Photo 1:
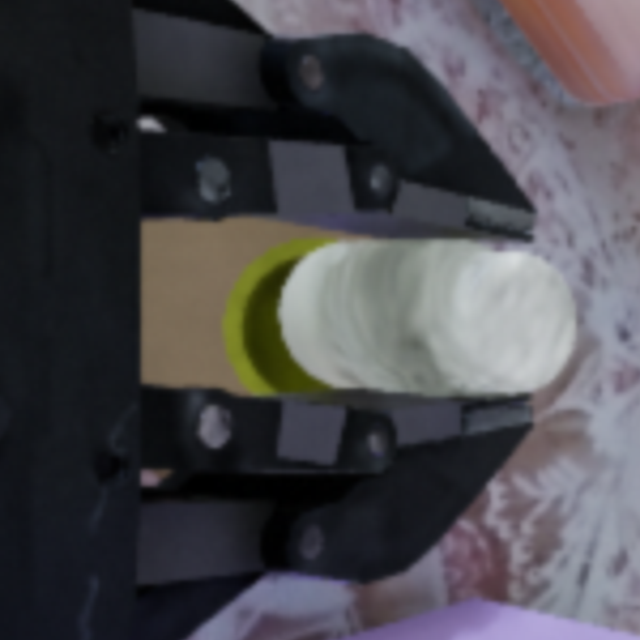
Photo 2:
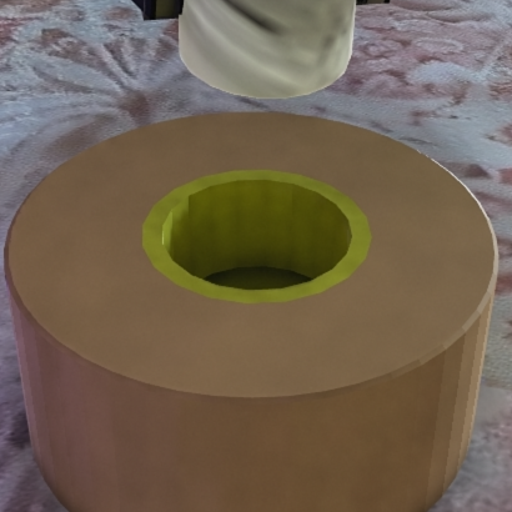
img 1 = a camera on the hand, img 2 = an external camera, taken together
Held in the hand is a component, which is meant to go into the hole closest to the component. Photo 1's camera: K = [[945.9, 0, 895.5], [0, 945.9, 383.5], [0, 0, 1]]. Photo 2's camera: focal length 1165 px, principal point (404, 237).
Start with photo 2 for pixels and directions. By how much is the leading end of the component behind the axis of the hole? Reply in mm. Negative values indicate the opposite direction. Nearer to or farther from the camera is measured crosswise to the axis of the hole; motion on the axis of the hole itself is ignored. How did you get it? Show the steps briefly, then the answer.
Photo 2: leading end at (265, 59), hole at (257, 231)
Photo 1: leading end at (351, 315), hole at (324, 329)
Let g be the gap along the axis, d the offset away from photo 2's camera, and s the offset to the right in photo 2
s ≈ 0.9 mm
In photo 2 it looks 26.1 mm out along the axis: 0.81 g + 0.58 d = 26.1
In photo 1 it looks 3.9 mm out along the axis: 0.49 g - 0.86 d + 0.17 s = 3.9
Solving: g = 25.1 mm, d = 9.9 mm
Answer: 9.9
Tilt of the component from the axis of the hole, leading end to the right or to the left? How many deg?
Left, 1°
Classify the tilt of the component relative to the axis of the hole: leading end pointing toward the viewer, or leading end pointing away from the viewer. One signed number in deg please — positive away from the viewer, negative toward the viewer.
2
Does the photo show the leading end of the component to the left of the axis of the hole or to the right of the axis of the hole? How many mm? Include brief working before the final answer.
Leading end at (265, 59), hole at (257, 231)
Gap along the axis ≈ 25.1 mm
Pushed straight in, it lands at (263, 196)
Its miss has a component of 5.7 px to the right
Scale that way ≈ 6.26 px/mm
Offset = 5.7 / 6.26 = 0.9 mm
Answer: Right, 0.9 mm
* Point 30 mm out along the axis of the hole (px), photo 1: (417, 336)
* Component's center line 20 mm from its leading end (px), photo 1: (425, 318)
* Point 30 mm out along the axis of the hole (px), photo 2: (259, 60)
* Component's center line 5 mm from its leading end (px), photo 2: (266, 29)
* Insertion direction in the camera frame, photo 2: [-0.08, 0.81, 0.58]
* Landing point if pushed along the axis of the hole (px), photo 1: (274, 310)
